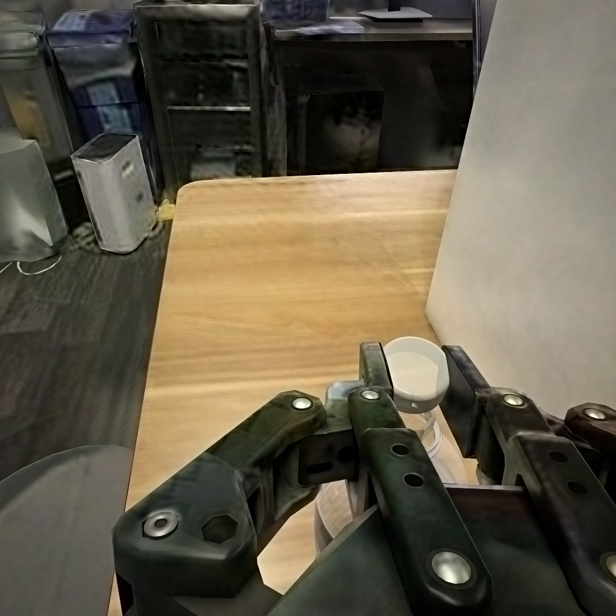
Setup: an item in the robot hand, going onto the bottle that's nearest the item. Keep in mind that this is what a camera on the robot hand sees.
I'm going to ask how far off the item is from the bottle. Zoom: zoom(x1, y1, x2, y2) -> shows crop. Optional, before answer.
zoom(330, 300, 470, 440)
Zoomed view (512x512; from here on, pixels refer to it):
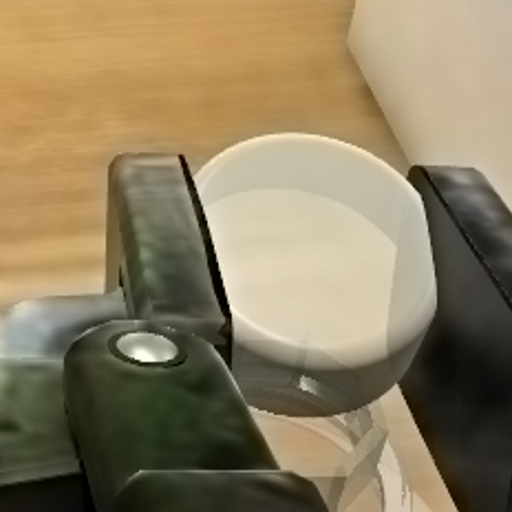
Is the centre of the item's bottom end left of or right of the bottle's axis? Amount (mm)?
left, 2.2 mm
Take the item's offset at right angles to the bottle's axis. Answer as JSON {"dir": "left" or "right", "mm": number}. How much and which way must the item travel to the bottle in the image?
{"dir": "right", "mm": 2.2}
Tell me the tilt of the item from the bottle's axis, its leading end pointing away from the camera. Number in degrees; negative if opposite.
13
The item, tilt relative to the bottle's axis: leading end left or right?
left
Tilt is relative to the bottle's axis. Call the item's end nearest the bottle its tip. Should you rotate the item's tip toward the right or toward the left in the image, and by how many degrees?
Toward the right, 3°
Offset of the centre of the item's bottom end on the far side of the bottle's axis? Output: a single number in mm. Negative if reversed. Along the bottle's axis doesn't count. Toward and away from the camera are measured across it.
0.0
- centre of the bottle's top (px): (289, 400)
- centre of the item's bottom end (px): (290, 297)
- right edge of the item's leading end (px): (420, 336)
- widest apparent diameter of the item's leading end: 268 px
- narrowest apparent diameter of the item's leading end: 221 px
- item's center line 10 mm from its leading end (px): (308, 245)
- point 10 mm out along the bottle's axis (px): (305, 335)
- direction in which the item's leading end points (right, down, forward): [0.01, 0.62, 0.79]
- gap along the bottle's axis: 14.6 mm
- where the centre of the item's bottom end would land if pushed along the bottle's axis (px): (268, 394)
